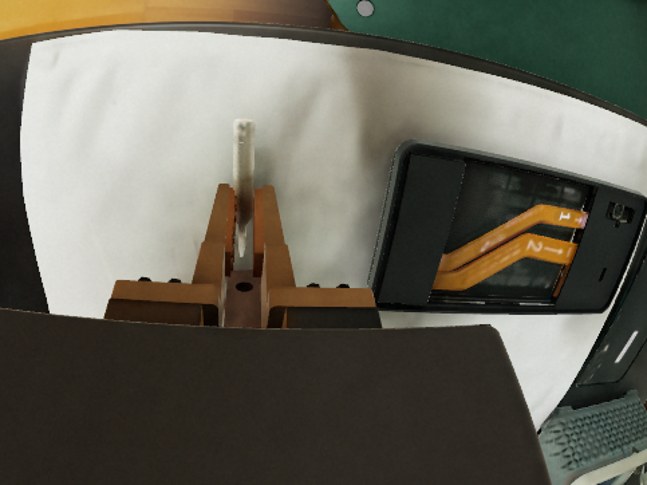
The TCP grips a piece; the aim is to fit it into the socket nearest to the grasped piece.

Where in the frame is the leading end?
(241, 256)
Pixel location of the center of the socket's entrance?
(244, 286)
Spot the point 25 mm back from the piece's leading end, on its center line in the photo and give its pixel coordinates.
(242, 202)
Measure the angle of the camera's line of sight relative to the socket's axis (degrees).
33.7°
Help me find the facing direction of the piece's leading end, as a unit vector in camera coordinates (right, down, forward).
[-0.03, 0.84, 0.54]
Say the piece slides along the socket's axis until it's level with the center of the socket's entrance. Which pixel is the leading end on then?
(244, 269)
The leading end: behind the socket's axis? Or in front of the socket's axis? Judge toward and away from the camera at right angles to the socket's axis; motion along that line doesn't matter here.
Behind
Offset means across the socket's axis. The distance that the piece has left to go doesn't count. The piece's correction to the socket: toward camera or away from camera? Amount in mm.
Toward camera, 9 mm.
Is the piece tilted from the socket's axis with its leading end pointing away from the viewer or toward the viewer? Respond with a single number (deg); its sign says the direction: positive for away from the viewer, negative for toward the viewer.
-16.0
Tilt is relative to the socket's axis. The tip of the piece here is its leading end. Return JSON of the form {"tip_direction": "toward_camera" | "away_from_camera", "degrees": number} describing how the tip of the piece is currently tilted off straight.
{"tip_direction": "toward_camera", "degrees": 16.0}
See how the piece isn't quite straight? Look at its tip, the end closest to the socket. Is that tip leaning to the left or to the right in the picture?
Left
